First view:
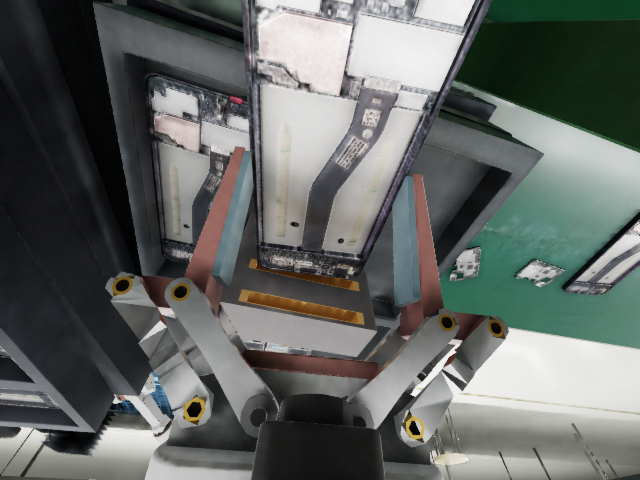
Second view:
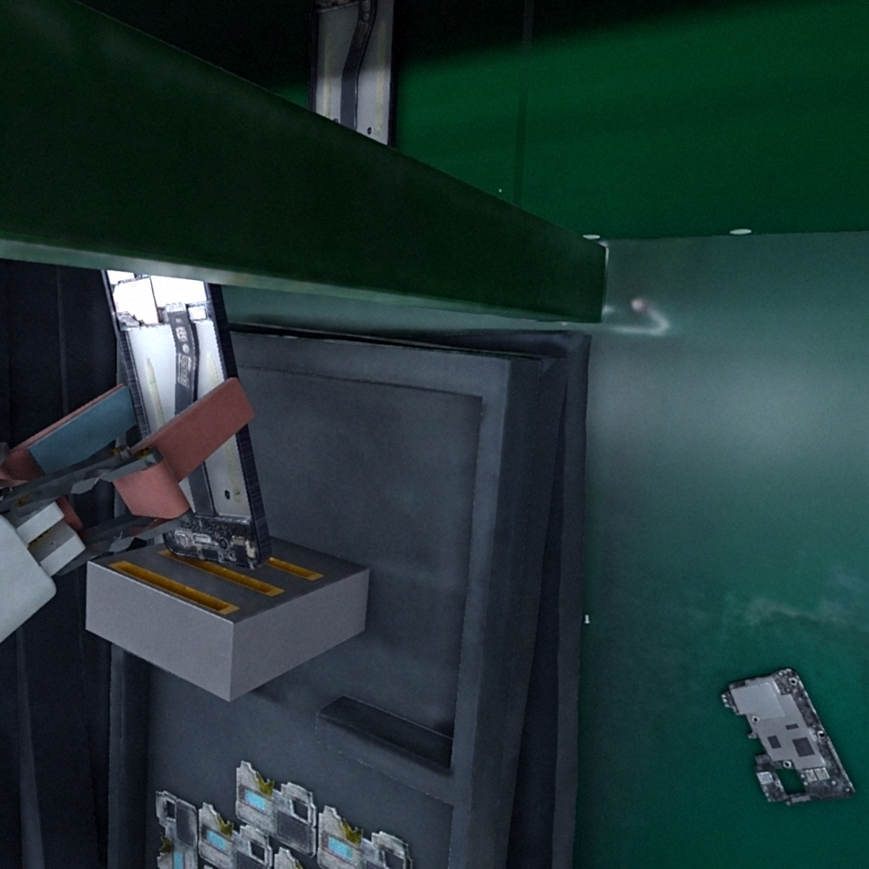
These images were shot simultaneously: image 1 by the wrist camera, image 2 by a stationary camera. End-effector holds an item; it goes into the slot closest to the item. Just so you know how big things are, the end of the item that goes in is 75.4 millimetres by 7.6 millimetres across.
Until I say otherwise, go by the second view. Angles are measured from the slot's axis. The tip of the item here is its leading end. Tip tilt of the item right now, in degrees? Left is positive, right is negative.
-13°
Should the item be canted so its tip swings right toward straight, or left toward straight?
Left
